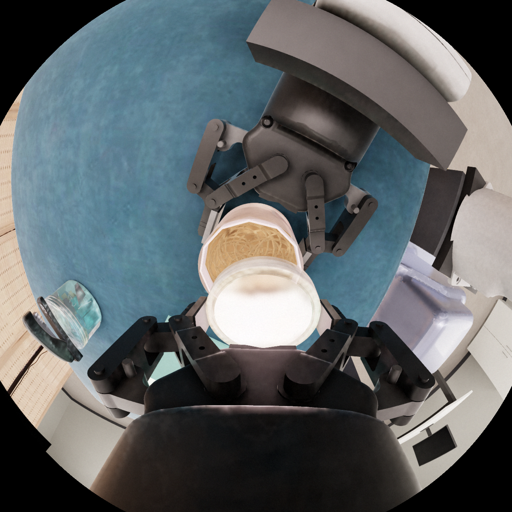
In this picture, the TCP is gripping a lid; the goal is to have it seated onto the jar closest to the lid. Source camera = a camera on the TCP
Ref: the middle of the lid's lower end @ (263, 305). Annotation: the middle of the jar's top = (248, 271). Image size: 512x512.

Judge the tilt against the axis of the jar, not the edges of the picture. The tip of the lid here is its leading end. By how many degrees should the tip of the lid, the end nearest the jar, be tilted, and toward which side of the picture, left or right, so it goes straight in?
2° to the left

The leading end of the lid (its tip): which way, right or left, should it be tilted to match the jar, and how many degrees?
Left, 2°

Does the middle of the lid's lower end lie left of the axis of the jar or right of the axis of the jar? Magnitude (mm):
right, 11.5 mm

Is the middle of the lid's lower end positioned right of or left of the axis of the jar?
right

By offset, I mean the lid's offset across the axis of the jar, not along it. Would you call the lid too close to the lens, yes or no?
No

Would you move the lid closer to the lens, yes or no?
Yes
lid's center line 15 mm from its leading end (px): (263, 318)
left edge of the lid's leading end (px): (210, 302)
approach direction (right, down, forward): [0.01, -0.40, 0.92]
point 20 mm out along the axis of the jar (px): (247, 285)
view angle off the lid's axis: 38°
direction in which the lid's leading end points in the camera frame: [0.04, -0.40, 0.92]
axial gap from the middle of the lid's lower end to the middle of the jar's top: 6.2 mm
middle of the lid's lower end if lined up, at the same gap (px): (248, 275)
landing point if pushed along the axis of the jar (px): (263, 301)
